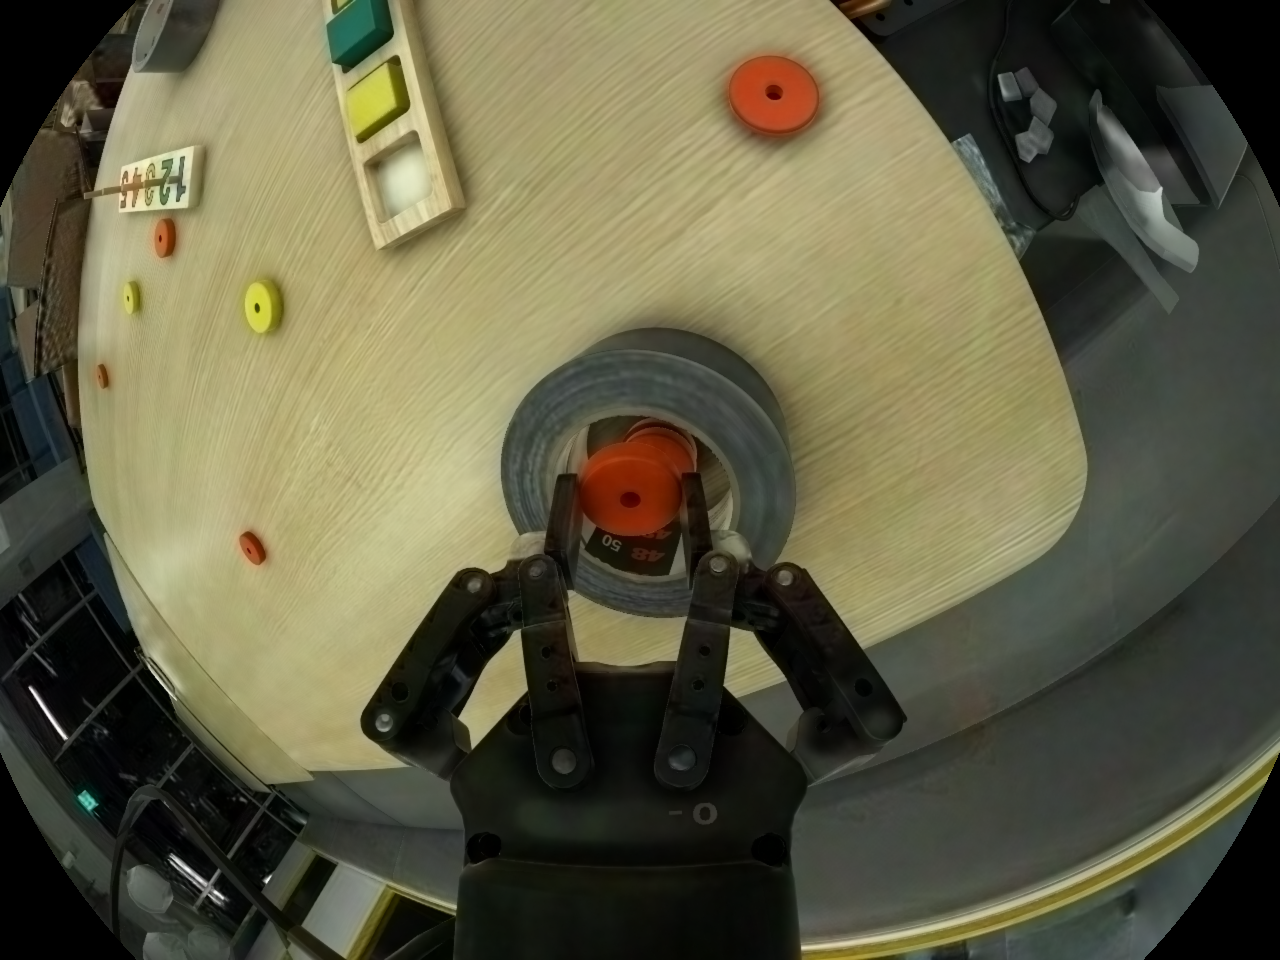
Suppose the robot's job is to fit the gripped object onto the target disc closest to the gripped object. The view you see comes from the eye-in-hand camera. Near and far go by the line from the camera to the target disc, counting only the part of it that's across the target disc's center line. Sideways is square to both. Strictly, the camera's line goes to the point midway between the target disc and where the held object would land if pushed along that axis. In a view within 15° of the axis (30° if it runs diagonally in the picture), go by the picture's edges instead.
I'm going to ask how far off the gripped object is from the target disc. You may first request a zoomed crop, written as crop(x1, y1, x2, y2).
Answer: crop(520, 310, 770, 560)
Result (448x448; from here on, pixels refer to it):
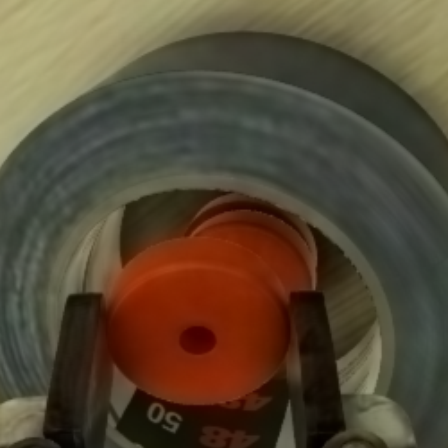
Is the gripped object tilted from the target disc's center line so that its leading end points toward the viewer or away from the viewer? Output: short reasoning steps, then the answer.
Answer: Leading end at (197, 309)
10 mm back along its center line: (197, 339)
If it were straight, that would be at (185, 332)
The difference has a component of 2.9 px away from the viewer
At about 4.27 px/mm, that's 2.9 / 4.27 = 0.7 mm
Its rear end leans asin(0.7 / 10) = 4° that way, so its leading end points toward the viewer
Answer: toward
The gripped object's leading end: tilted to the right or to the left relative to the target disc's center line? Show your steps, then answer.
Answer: Leading end at (197, 309)
10 mm back along its center line: (197, 339)
If it were straight, that would be at (185, 332)
The difference has a component of 14.2 px to the right
At about 5.07 px/mm, that's 14.2 / 5.07 = 2.8 mm
Its rear end leans asin(2.8 / 10) = 16° that way, so its leading end points to the left
Answer: left
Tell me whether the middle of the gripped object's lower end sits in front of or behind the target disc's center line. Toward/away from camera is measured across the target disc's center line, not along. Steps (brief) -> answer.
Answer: Leading end at (197, 309), target disc at (240, 289)
Gap along the axis ≈ 40.1 mm
Pushed straight on, it lands at (237, 235)
Its miss has a component of 46.3 px toward the viewer
Scale that way ≈ 3.55 px/mm
Offset = 46.3 / 3.55 = 13.0 mm
Answer: in front
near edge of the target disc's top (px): (270, 230)
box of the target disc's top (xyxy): [172, 223, 311, 349]
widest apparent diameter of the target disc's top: 141 px
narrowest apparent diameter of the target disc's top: 124 px
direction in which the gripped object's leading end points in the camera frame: [-0.01, -0.60, 0.80]
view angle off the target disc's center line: 28°
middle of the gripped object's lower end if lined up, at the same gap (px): (203, 370)
